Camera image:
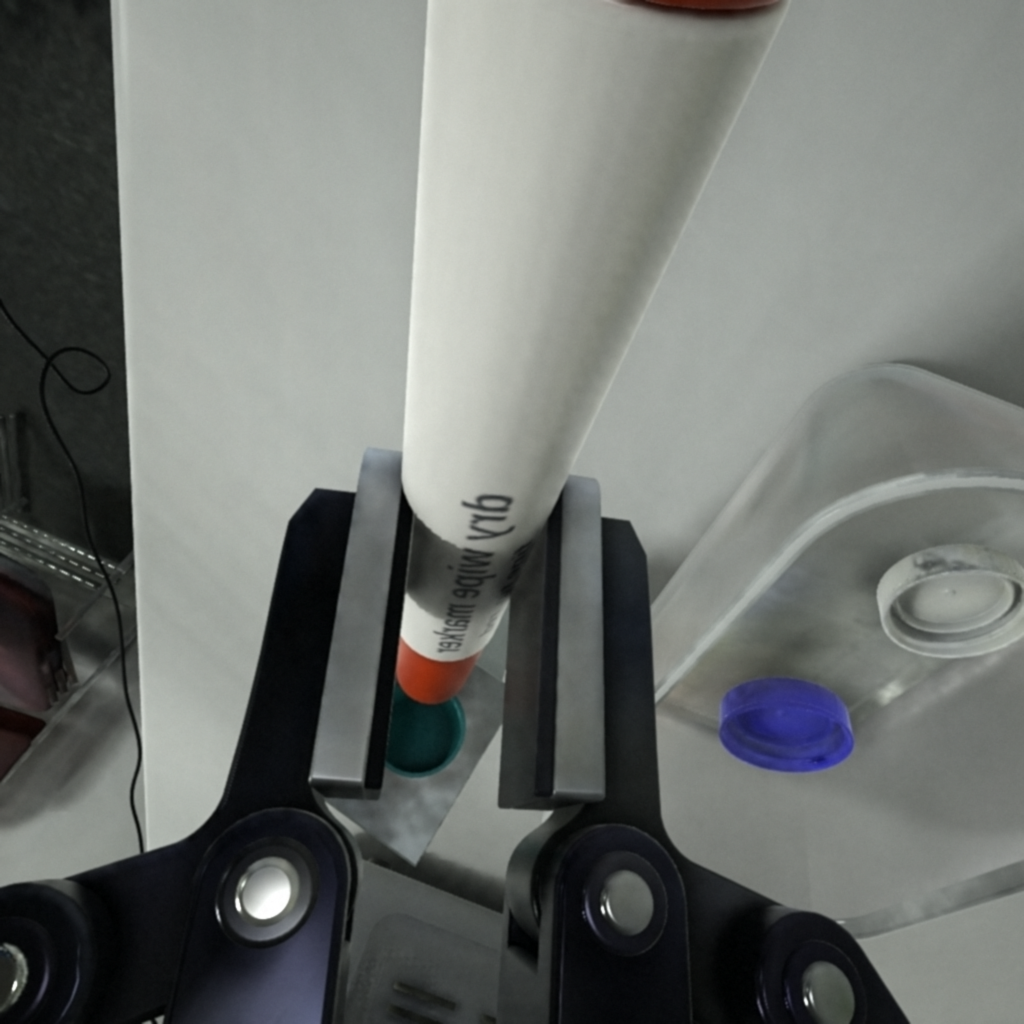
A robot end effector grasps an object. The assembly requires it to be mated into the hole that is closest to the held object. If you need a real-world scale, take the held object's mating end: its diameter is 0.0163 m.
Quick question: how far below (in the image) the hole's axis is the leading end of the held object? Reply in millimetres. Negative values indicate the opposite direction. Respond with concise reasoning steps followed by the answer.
Leading end at (432, 668), hole at (418, 725)
Gap along the axis ≈ 3.5 mm
Pushed straight in, it lands at (431, 672)
Its miss has a component of 54.3 px up in the image
Scale that way ≈ 4.71 px/mm
Offset = 54.3 / 4.71 = 11.5 mm
Final answer: -11.5
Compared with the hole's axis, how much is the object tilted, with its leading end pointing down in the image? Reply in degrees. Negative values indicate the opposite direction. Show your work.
Leading end at (432, 668)
50 mm back along its center line: (455, 576)
If it were straight, that would be at (456, 595)
The difference has a component of 19.3 px up in the image
At about 6.35 px/mm, that's 19.3 / 6.35 = 3.0 mm
Its tail end leans asin(3.0 / 50) = 3° that way, so its leading end points down in the image
Final answer: +3
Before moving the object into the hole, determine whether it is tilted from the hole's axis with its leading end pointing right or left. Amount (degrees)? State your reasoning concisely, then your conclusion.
Leading end at (432, 668)
50 mm back along its center line: (455, 576)
If it were straight, that would be at (456, 595)
The difference has a component of 1.4 px left
At about 6.69 px/mm, that's 1.4 / 6.69 = 0.2 mm
Its tail end leans asin(0.2 / 50) = 0° that way
Final answer: 0°
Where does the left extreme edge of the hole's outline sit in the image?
(373, 724)
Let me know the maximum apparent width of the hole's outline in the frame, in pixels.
92
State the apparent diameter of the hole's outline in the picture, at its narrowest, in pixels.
87
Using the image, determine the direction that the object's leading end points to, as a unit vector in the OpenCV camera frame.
[-0.18, 0.49, 0.85]
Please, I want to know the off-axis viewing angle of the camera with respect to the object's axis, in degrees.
16
